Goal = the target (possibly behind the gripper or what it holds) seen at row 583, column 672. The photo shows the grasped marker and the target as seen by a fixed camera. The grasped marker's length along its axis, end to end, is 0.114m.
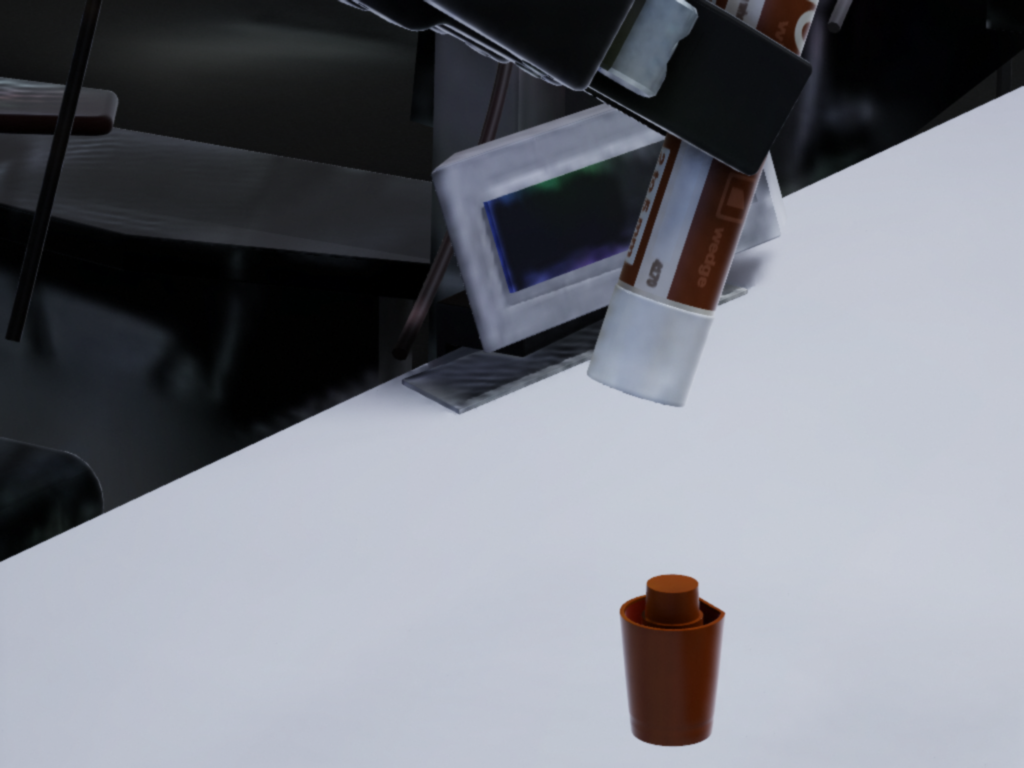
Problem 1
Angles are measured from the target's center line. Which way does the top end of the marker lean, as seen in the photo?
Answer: Right
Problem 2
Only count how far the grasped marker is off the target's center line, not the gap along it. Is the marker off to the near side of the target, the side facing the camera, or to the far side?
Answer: near
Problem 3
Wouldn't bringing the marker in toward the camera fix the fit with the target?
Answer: No
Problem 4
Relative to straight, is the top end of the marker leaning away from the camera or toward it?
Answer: It leans 11 degrees away from the camera.
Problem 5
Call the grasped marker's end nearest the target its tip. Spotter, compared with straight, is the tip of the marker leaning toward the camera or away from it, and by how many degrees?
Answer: Toward the camera, 11°
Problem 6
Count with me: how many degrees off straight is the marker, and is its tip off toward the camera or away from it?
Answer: 11 degrees, toward the camera.
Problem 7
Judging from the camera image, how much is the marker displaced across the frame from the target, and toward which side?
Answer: 6.5 mm toward the left
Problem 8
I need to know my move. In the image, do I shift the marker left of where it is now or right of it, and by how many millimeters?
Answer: Right of it, 6.5 mm
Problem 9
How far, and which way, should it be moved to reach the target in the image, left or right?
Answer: 6.5 mm right
